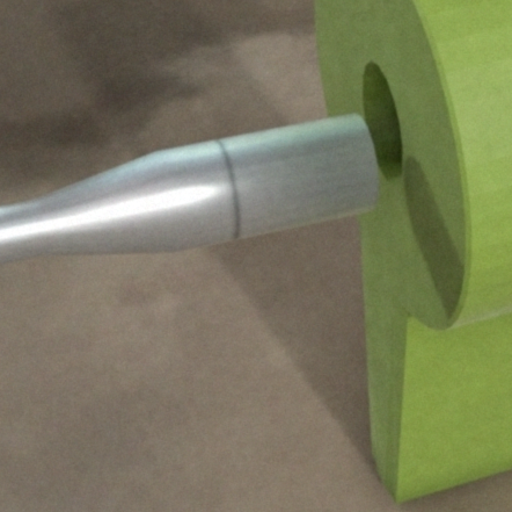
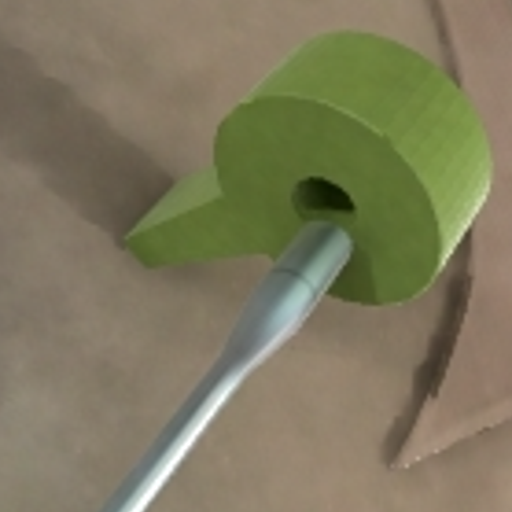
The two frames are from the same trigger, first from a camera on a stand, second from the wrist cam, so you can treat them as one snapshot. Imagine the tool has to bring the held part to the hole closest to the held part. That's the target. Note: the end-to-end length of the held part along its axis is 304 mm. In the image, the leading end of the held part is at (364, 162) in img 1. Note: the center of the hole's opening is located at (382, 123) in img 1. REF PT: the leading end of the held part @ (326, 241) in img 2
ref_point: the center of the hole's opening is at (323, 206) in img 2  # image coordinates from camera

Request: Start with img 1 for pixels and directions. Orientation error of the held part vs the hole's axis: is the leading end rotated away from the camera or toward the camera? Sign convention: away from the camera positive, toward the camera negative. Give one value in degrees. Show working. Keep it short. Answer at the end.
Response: If it were straight, the held part would be seen about 75° from end-on
It's seen about 74° from end-on
Its tail end leans 75 - 74 = 1° toward the camera, so its leading end points away from the camera
Answer: 1

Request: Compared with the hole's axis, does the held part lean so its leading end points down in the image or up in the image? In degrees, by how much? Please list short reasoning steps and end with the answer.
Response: Leading end at (364, 162)
50 mm back along its center line: (24, 238)
If it were straight, that would be at (25, 244)
The difference has a component of 6.0 px up in the image
At about 7.25 px/mm, that's 6.0 / 7.25 = 0.8 mm
Its tail end leans asin(0.8 / 50) = 1° that way, so its leading end points down in the image
Answer: down, 1°

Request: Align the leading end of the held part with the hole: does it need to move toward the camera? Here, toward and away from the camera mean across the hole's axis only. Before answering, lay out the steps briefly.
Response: Img 1: leading end at (364, 162), hole at (382, 123)
Img 2: leading end at (326, 241), hole at (323, 206)
Let g be the gap along the axis, d the offset away from img 1's camera, and s the offset downward in img 1
s ≈ 4.9 mm
In img 1 it looks 3.8 mm out along the axis: 0.96 g + 0.28 d = 3.8
In img 2 it looks 5.9 mm across the axis (right is positive): -0.96 d + 0.27 s = 5.9
Solving: g = 5.3 mm, d = -4.8 mm
Answer: no

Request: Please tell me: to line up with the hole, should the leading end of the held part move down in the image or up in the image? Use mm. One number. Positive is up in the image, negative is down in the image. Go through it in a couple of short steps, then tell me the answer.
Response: Leading end at (364, 162), hole at (382, 123)
Gap along the axis ≈ 5.4 mm
Pushed straight in, it lands at (398, 153)
Its miss has a component of 33.3 px down in the image
Scale that way ≈ 6.75 px/mm
Offset = 33.3 / 6.75 = 4.9 mm
Answer: 4.9

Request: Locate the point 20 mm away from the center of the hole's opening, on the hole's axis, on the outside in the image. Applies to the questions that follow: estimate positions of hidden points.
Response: (254, 153)

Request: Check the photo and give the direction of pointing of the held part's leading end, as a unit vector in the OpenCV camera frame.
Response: [0.95, -0.21, 0.24]

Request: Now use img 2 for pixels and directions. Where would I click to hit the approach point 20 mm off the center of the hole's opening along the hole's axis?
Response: (284, 253)

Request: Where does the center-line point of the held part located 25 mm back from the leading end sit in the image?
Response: (278, 302)

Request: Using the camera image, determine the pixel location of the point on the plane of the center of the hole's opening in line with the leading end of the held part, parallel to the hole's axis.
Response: (336, 229)

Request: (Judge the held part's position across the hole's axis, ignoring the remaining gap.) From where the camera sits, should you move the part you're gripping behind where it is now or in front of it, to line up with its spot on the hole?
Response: In front

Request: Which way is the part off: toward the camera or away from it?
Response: Away from the camera, 3.6 mm.
